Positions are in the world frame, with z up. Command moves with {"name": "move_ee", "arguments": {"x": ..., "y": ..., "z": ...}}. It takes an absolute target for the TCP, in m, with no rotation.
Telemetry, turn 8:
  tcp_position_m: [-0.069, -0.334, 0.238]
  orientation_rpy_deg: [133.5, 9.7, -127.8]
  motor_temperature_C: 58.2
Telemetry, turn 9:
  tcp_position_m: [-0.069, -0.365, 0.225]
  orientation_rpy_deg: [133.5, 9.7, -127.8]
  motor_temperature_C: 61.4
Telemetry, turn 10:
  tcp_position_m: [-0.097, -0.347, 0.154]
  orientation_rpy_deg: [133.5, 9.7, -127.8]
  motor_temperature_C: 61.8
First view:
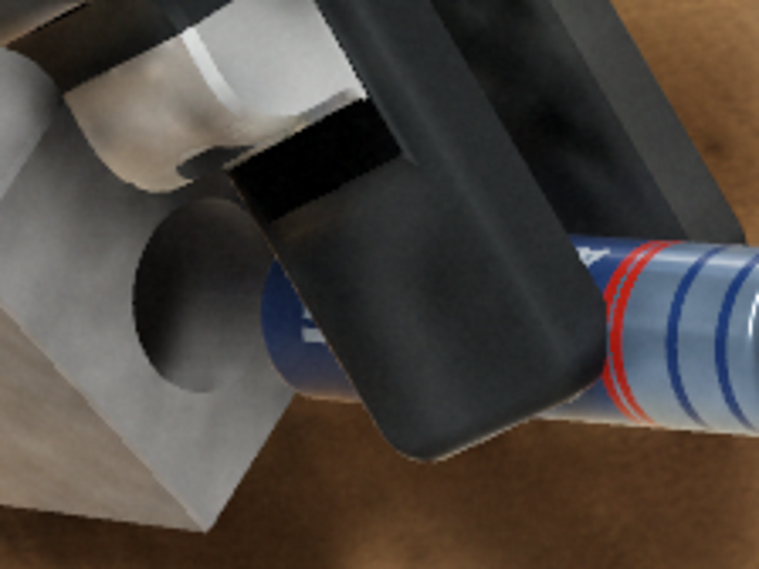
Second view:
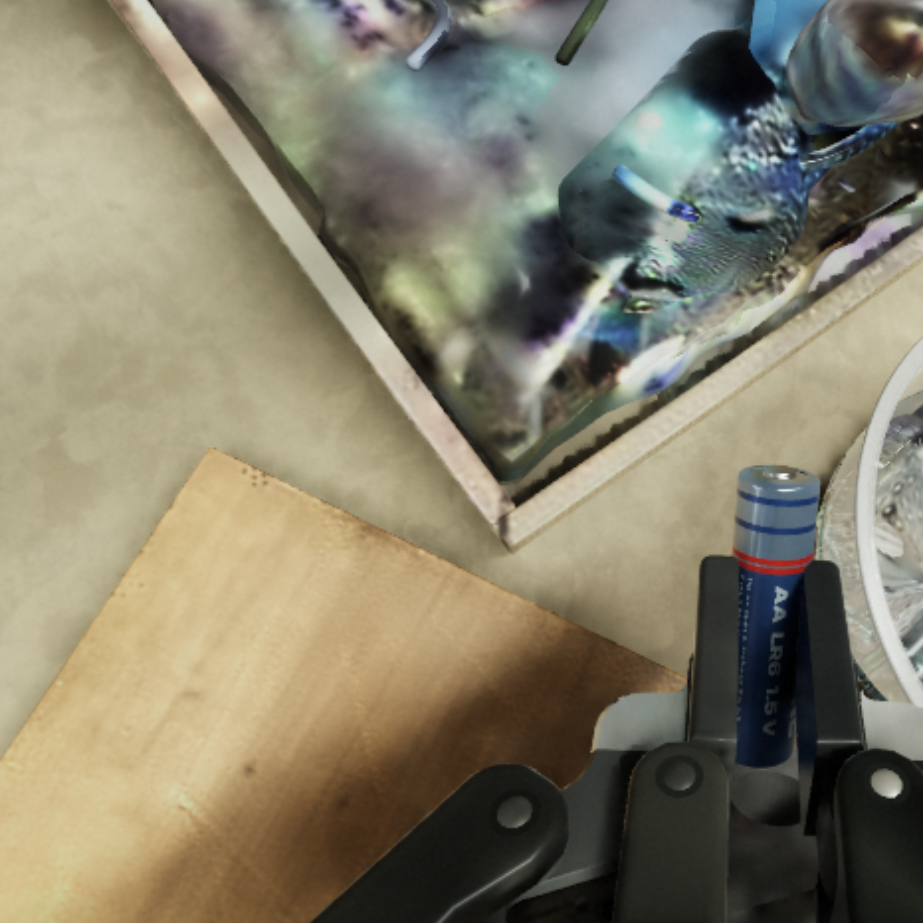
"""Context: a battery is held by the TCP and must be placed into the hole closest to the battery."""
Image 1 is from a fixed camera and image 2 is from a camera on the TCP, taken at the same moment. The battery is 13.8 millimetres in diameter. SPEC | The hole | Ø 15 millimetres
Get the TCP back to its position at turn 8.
{"name": "move_ee", "arguments": {"x": -0.069, "y": -0.334, "z": 0.238}}
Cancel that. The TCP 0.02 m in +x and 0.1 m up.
{"name": "move_ee", "arguments": {"x": -0.077, "y": -0.347, "z": 0.254}}
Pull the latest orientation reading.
[133.5, 9.7, -127.8]
